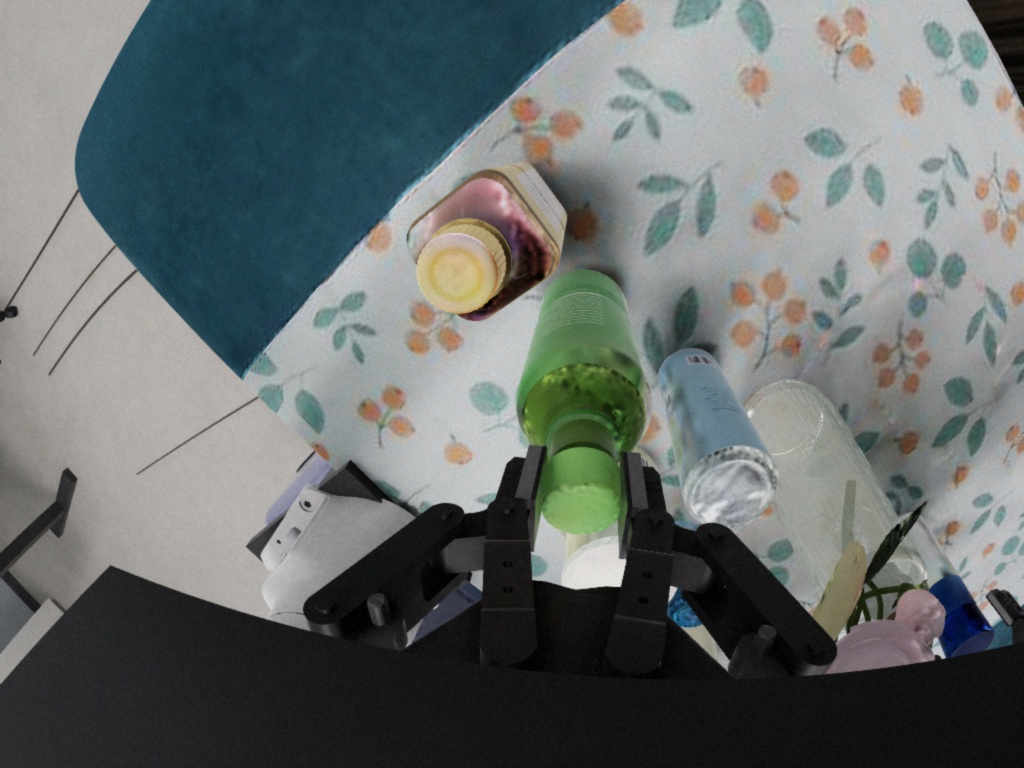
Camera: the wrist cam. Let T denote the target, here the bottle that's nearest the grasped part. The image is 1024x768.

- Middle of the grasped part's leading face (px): (582,475)
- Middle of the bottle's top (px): (583,470)
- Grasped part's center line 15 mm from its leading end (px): (581,505)
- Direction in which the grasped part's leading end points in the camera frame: [0.11, -0.58, 0.81]
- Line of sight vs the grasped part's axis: 45.0°
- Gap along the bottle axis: 2.6 mm
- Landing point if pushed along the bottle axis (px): (582,471)
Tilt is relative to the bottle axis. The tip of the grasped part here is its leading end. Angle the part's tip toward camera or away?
away
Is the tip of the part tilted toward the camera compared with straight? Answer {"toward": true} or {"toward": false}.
{"toward": true}
